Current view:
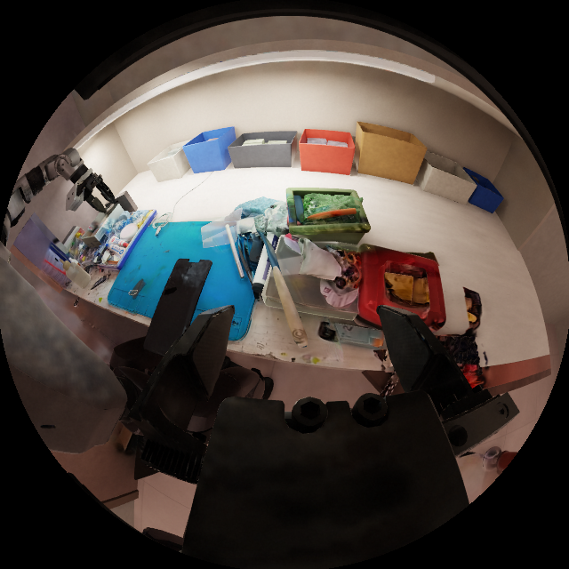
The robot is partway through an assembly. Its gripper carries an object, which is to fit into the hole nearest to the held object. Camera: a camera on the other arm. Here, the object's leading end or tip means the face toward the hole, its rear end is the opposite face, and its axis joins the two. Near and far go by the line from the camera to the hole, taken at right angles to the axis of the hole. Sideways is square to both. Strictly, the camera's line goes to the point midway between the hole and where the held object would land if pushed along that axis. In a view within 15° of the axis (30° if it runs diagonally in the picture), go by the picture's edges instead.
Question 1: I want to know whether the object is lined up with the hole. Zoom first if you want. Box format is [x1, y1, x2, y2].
[60, 140, 160, 240]
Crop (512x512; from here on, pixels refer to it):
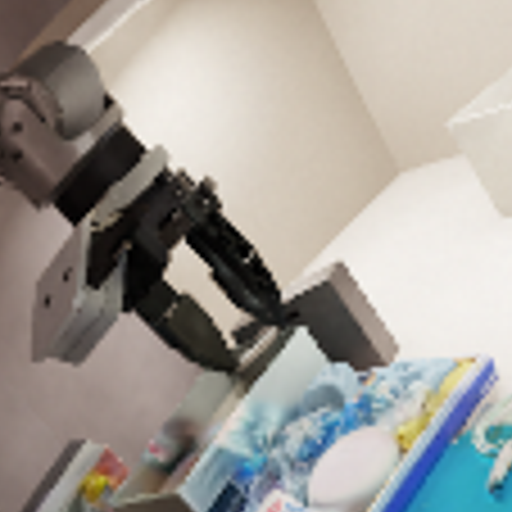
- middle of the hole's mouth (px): [273, 325]
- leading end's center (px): [264, 338]
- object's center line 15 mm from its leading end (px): [254, 356]
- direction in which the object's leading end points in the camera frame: [-0.26, -0.83, 0.49]

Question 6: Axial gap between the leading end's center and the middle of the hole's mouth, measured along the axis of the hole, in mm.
Unclear at this size: probably 11 to 74 mm. A closer look would help.
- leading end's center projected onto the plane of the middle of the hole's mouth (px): [286, 306]
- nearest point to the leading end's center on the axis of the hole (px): [252, 358]
